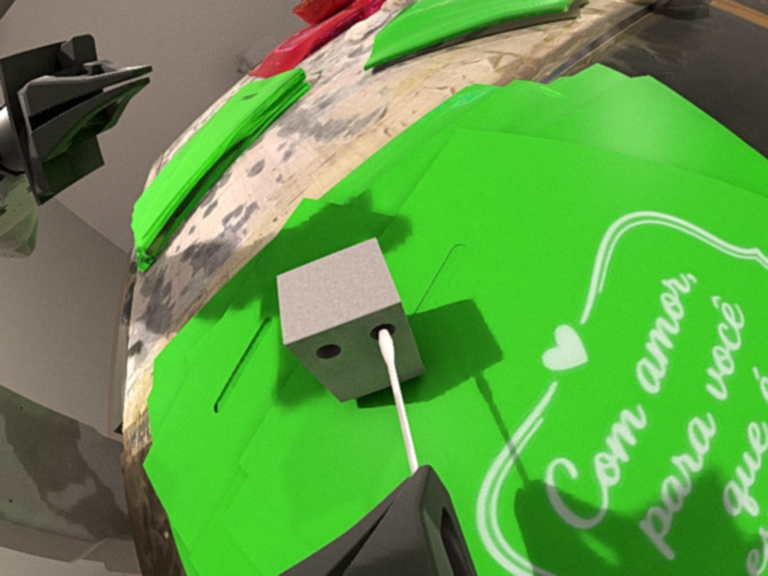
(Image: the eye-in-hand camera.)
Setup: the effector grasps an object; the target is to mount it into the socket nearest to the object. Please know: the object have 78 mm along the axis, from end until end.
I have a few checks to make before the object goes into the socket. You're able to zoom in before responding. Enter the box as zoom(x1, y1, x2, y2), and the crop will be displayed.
zoom(340, 280, 440, 380)
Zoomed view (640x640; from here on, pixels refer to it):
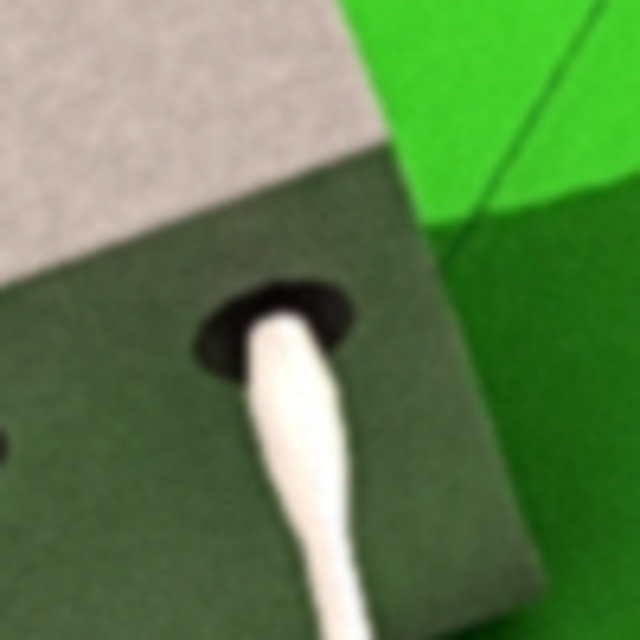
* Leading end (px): [275, 319]
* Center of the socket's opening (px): [274, 332]
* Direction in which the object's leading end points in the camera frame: [-0.17, -0.69, 0.71]
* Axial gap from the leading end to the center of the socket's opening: 2 mm
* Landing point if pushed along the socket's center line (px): [267, 296]
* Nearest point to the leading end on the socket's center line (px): [281, 354]

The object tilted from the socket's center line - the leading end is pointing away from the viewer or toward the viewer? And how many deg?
4.7° away

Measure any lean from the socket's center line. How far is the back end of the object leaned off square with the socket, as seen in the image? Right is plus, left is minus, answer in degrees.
-4.6°

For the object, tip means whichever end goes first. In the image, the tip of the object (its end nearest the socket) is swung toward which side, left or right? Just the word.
right

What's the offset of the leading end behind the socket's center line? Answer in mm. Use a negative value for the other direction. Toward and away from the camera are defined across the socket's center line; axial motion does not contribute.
-4

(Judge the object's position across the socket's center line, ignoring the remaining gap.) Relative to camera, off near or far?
Near
